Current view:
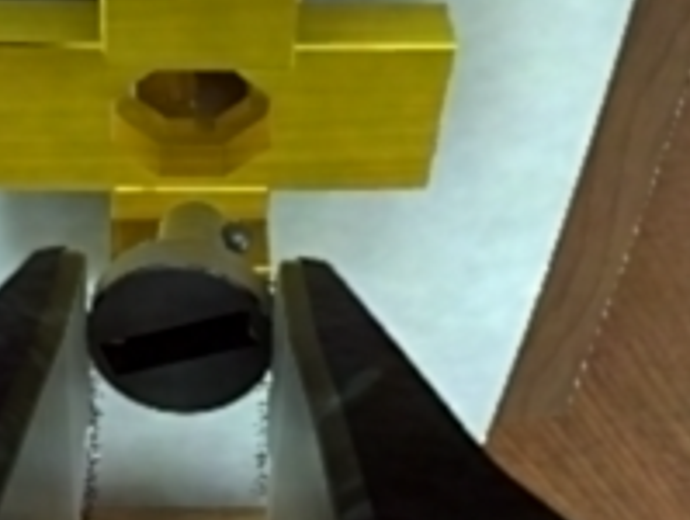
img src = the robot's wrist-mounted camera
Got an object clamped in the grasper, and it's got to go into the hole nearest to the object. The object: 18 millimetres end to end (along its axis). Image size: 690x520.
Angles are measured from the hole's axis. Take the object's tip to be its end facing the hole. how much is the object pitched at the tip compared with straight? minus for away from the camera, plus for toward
-19.5°
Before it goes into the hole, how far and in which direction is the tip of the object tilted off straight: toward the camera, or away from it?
19.5° away from the camera
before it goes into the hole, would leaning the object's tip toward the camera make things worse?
no
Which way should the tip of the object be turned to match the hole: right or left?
Left
